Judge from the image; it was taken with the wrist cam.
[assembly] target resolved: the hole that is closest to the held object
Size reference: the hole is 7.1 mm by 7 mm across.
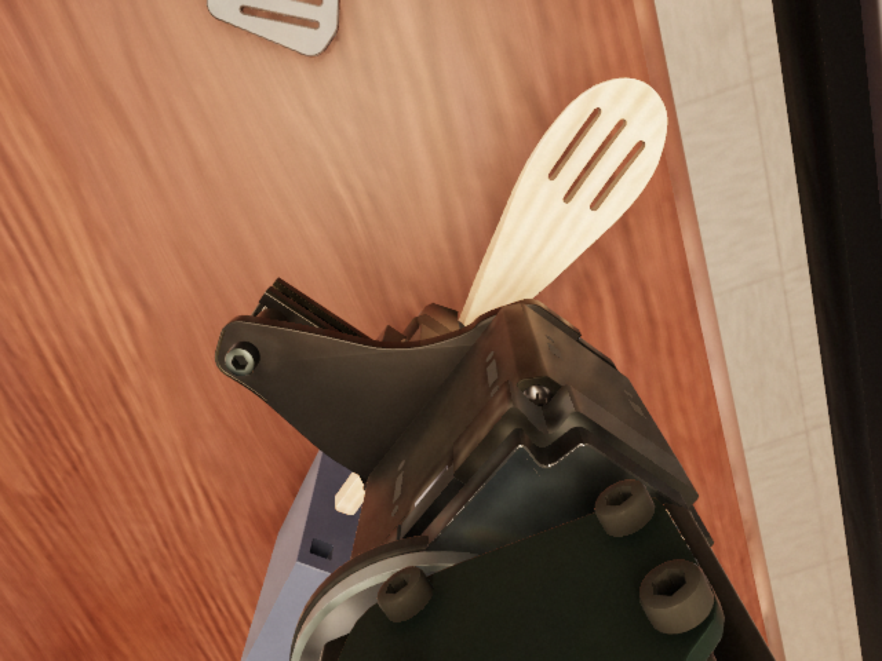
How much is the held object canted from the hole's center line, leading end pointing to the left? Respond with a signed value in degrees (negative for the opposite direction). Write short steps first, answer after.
Leading end at [343, 507]
50 mm back along its center line: [432, 383]
If it were straight, that would be at [414, 370]
The difference has a component of 22.2 px to the right
At about 3.53 px/mm, that's 22.2 / 3.53 = 6.3 mm
Its back end leans asin(6.3 / 50) = 7° that way, so its leading end points to the left
So: 7

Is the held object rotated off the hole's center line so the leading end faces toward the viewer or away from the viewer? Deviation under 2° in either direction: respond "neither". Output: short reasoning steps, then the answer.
If it were straight, the held object would be seen about 56° from end-on
It's seen about 56° from end-on
Its back end leans 56 - 56 = 0°
So: neither

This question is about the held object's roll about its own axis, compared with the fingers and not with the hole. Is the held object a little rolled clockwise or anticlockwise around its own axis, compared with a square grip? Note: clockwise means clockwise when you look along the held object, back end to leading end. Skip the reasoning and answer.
anticlockwise

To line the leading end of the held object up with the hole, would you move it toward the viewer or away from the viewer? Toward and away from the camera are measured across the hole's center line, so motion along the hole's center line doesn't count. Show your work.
Leading end at [343, 507], hole at [321, 548]
Gap along the axis ≈ 13.5 mm
Pushed straight in, it lands at [325, 540]
Its miss has a component of 8.9 px away from the viewer
Scale that way ≈ 2.08 px/mm
Offset = 8.9 / 2.08 = 4.3 mm
So: toward

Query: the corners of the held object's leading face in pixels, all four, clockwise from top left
[334, 497], [351, 504], [352, 517], [334, 510]

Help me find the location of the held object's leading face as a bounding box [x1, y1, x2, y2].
[334, 497, 352, 517]

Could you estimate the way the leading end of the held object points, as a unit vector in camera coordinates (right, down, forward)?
[-0.55, 0.78, 0.30]

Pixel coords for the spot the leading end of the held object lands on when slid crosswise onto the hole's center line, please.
[339, 514]
